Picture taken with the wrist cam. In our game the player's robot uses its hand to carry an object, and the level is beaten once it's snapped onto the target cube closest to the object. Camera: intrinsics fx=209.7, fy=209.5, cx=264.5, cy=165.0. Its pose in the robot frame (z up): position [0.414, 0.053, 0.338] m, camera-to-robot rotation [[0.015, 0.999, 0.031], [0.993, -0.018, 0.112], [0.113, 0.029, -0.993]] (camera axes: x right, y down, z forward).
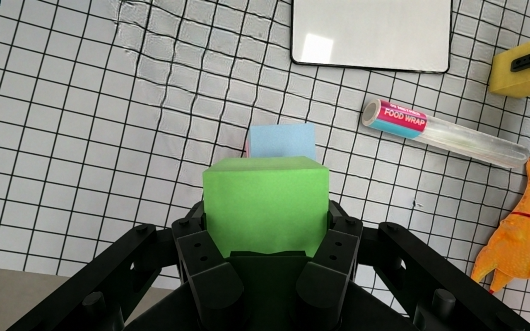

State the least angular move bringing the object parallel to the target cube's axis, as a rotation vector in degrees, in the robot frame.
[-6, -7, 0]
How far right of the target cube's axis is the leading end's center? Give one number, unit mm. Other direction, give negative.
-24
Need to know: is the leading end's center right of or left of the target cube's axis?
Left
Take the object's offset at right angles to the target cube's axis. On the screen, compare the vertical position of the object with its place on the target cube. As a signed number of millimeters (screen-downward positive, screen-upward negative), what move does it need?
-34 mm
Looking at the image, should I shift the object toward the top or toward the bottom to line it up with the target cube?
Shift it toward the top of the image.
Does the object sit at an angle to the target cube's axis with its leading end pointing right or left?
Right
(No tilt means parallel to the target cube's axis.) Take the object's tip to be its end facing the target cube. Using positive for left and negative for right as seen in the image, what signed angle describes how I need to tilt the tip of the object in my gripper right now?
6°
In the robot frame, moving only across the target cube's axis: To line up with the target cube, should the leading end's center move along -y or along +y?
+y
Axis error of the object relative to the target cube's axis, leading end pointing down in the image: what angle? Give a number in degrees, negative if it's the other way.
-7
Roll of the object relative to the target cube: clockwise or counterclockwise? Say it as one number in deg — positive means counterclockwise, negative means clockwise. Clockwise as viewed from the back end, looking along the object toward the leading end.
-2
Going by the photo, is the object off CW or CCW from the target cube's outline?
It's off 2° CW.
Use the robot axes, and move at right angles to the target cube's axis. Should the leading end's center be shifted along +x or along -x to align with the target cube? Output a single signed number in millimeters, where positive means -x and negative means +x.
34
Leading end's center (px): (265, 194)
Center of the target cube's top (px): (284, 157)
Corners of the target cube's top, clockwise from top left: (248, 125), (314, 122), (318, 188), (253, 193)
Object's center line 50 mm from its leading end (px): (266, 215)
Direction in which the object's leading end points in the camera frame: [-0.02, -0.15, 0.99]
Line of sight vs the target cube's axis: 12°
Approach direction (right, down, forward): [-0.11, -0.03, 0.99]
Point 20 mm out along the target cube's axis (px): (288, 157)
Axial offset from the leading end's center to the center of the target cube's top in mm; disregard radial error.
Can't tell exactly when looking along the axis: probably 22 to 45 mm. A side view would help.
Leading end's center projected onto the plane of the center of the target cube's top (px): (262, 189)
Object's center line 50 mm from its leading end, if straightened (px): (273, 206)
